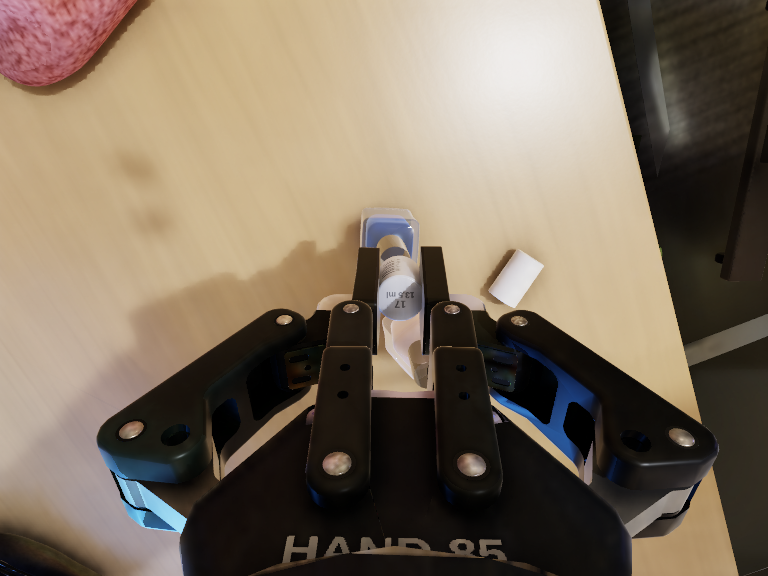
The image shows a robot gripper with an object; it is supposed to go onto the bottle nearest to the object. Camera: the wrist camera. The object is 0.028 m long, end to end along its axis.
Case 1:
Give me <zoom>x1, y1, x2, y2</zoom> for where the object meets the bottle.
<zoom>350, 220, 450, 320</zoom>
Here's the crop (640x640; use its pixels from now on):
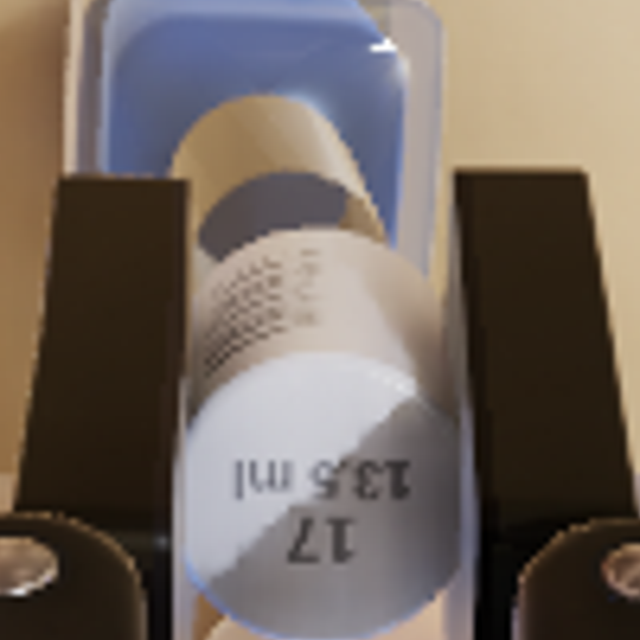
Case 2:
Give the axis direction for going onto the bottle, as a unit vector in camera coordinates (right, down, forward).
[-0.06, -0.29, 0.95]
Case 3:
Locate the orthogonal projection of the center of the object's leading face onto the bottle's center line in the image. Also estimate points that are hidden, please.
[303, 314]
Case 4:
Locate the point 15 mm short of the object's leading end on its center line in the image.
[318, 435]
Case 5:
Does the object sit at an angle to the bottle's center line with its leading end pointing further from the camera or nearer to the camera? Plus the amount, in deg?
1 degree further
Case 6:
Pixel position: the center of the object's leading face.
[315, 364]
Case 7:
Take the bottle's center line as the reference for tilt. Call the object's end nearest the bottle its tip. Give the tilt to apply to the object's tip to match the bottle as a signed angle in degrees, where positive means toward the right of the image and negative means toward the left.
-4°
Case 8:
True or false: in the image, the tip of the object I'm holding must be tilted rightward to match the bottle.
False
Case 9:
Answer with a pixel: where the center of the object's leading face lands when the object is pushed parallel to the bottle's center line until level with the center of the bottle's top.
[300, 316]
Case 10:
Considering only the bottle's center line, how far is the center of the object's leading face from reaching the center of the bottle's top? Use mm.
Hard to tell from nearly end-on: about 6 to 27 mm. A look from the side would help.
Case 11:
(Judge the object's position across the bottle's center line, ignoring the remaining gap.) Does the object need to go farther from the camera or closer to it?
Closer to the camera, by 3.2 mm.
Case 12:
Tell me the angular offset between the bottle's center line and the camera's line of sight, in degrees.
15
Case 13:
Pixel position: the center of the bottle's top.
[288, 269]
